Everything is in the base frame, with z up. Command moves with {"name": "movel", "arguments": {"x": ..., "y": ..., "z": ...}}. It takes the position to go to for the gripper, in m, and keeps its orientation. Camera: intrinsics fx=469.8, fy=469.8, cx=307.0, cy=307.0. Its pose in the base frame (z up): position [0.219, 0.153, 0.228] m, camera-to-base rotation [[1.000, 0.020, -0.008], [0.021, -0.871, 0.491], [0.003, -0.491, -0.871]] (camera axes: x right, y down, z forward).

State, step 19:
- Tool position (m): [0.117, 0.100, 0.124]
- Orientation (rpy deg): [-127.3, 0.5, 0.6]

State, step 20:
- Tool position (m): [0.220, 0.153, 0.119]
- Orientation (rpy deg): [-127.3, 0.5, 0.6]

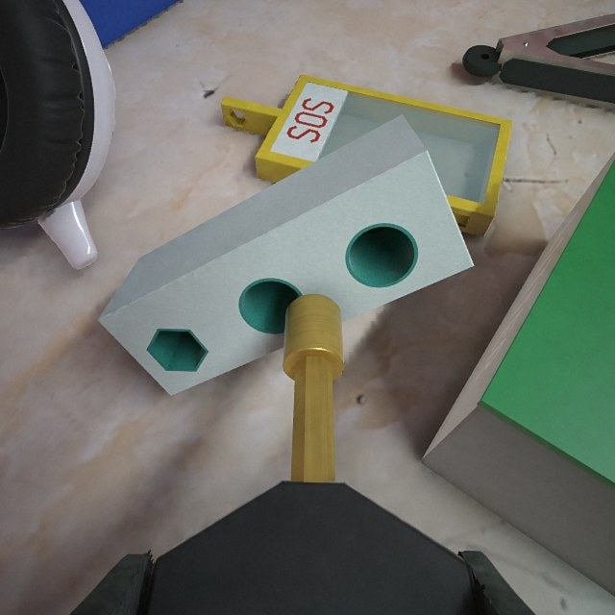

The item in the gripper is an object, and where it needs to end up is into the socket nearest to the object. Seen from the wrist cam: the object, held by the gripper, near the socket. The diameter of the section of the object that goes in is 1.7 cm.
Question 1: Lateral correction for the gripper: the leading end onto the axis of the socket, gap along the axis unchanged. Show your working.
Now at [0.220, 0.153, 0.119]
Move by [-0.013, 0.000, 0.000]
x: 0.220 - 0.013 = 0.207
y: 0.153 + 0.000 = 0.153
z: 0.119 + 0.000 = 0.119
Answer: {"name": "movel", "arguments": {"x": 0.207, "y": 0.153, "z": 0.119}}

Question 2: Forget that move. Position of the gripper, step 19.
[0.117, 0.100, 0.124]
